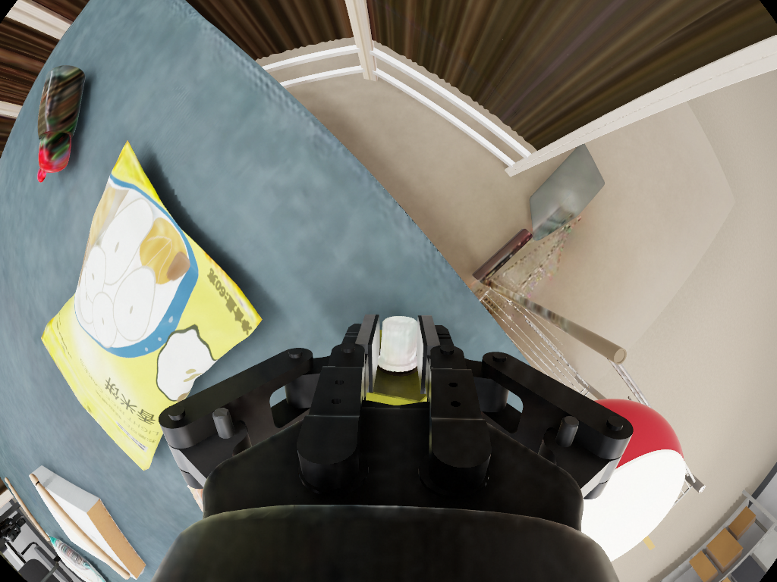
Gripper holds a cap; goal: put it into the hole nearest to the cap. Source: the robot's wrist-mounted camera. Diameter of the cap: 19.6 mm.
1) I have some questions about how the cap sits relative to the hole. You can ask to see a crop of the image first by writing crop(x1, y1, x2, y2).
crop(330, 310, 450, 430)
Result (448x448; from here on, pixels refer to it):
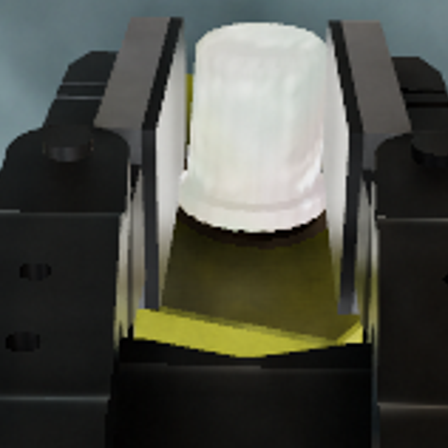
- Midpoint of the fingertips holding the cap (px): (254, 109)
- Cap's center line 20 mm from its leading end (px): (256, 57)
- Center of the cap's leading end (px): (252, 202)
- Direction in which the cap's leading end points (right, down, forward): [-0.02, 0.98, 0.19]
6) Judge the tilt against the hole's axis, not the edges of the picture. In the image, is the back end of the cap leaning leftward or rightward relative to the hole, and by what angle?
Leftward, 6°
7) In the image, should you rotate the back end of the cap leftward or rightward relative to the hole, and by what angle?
Rightward, 6°
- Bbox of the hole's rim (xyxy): [171, 145, 326, 240]
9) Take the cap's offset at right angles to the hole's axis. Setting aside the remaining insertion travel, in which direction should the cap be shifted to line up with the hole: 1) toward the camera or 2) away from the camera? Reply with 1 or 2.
2
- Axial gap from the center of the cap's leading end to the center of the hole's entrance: 3.9 mm
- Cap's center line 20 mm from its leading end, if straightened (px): (271, 76)
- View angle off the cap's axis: 66 degrees
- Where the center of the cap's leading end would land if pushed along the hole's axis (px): (249, 225)
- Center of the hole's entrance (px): (249, 190)
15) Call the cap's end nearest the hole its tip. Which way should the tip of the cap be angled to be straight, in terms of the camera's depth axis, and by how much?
Away from the camera, 14°
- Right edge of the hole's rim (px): (326, 201)
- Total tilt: 16 degrees
